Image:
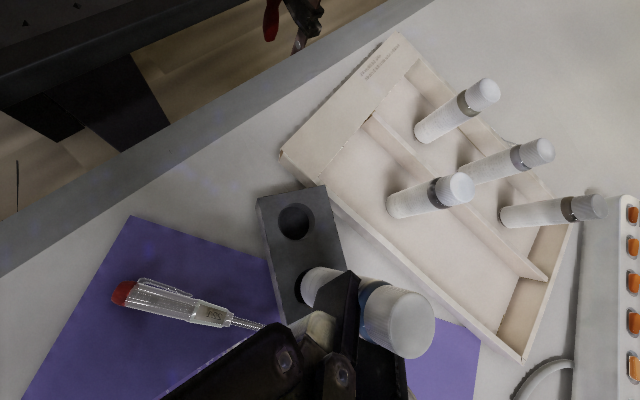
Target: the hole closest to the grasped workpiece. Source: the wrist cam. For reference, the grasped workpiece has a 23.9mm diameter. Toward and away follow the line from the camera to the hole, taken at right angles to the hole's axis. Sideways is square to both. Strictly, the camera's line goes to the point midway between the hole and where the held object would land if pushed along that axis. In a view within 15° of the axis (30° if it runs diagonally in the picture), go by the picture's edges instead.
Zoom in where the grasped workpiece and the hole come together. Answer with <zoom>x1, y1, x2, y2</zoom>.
<zoom>240, 180, 440, 380</zoom>
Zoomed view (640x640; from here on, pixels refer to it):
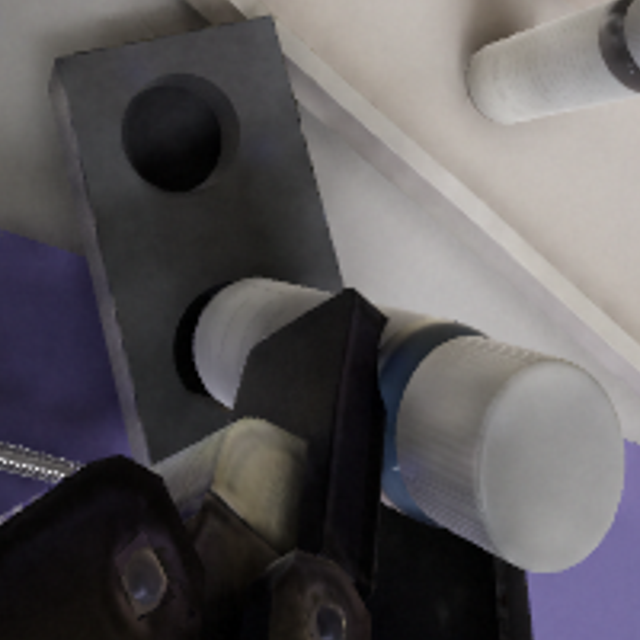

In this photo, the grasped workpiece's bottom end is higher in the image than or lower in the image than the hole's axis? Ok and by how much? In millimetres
Higher, 2.0 mm

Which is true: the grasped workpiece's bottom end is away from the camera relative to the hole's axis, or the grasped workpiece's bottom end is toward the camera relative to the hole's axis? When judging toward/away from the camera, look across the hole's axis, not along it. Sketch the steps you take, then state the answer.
Leading end at (248, 340), hole at (234, 345)
Gap along the axis ≈ 13.3 mm
Pushed straight in, it lands at (230, 331)
Its miss has a component of 10.3 px toward the camera
Scale that way ≈ 4.65 px/mm
Offset = 10.3 / 4.65 = 2.2 mm
Final answer: Toward

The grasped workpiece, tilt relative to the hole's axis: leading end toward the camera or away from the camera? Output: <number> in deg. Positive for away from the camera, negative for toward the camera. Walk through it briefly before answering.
Leading end at (248, 340)
50 mm back along its center line: (400, 401)
If it were straight, that would be at (354, 392)
The difference has a component of 48.5 px away from the camera
At about 6.96 px/mm, that's 48.5 / 6.96 = 7.0 mm
Its tail end leans asin(7.0 / 50) = 8° that way, so its leading end points toward the camera
Final answer: -8

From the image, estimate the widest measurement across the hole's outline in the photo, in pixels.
132 px

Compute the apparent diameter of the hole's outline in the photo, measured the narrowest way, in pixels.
119 px

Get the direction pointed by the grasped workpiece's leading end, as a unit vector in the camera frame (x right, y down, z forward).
[-0.42, 0.15, 0.89]

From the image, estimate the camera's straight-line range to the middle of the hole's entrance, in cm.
17.4 cm

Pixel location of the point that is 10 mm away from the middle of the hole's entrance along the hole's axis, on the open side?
(248, 353)

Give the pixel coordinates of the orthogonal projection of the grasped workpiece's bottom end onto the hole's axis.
(253, 355)
